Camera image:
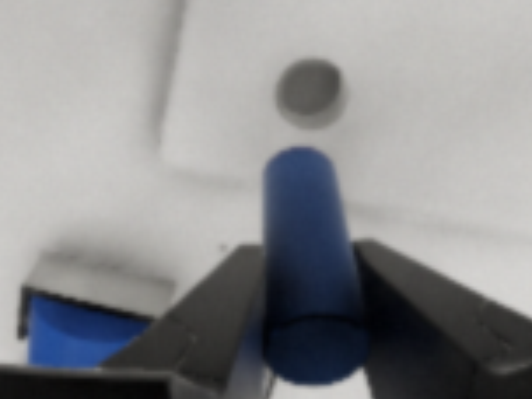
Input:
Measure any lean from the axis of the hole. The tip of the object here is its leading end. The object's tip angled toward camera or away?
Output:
toward
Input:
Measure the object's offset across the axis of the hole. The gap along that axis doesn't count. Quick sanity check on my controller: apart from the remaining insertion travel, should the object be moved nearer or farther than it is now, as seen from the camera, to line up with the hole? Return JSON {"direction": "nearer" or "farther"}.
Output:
{"direction": "nearer"}
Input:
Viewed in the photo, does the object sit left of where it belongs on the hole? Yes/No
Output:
Yes
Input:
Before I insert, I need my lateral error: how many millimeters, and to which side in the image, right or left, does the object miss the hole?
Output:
8.0 mm, left
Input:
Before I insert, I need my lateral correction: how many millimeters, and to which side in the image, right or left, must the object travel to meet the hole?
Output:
8.0 mm, right
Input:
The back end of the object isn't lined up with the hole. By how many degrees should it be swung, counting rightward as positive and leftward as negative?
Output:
+4°
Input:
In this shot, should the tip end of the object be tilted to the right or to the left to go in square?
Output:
It should be tilted to the left.
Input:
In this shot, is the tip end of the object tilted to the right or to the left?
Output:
It's tilted to the right.
